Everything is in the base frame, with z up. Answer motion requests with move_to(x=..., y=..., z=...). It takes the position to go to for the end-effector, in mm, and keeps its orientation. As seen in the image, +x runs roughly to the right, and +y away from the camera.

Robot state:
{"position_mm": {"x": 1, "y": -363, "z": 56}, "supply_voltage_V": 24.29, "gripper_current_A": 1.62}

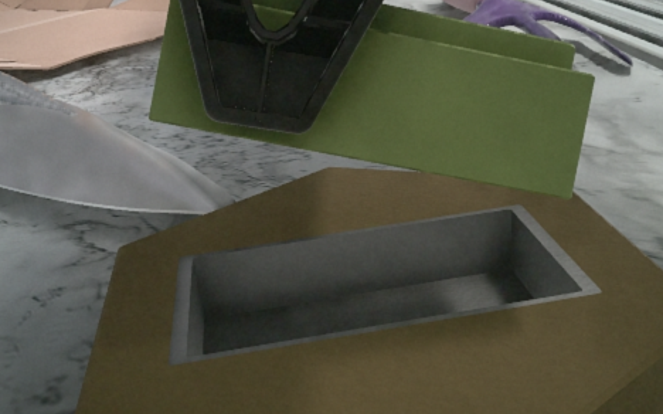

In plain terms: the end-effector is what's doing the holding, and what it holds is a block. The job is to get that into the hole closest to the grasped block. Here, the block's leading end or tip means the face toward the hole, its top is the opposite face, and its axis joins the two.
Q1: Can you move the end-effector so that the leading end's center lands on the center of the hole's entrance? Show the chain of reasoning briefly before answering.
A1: Now at {"x": 1, "y": -363, "z": 56}
Move by {"x": 1, "y": 2, "z": -23}
x: 1 + 1 = 2
y: -363 + 2 = -361
z: 56 - 23 = 33
Final answer: move_to(x=2, y=-361, z=33)

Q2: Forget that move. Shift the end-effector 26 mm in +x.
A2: move_to(x=27, y=-363, z=56)
